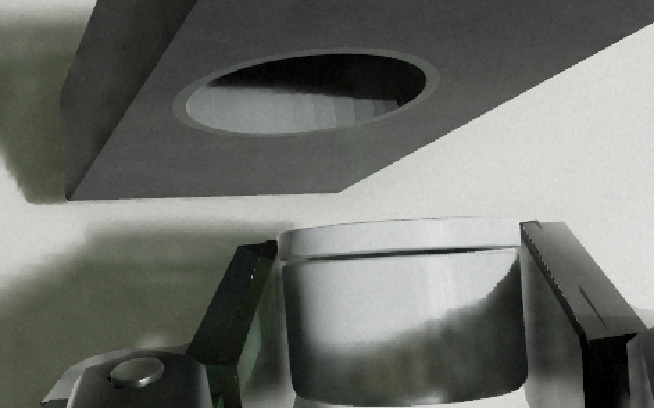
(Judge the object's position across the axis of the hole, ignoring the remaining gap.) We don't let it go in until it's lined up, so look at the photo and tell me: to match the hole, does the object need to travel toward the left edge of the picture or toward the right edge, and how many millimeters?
Toward the left edge, 9.4 mm
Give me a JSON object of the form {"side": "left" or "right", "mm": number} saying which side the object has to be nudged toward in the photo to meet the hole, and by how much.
{"side": "left", "mm": 9.4}
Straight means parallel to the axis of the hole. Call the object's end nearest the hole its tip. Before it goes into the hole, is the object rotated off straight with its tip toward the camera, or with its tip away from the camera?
It's rotated with its tip toward the camera.
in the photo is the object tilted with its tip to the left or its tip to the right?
right
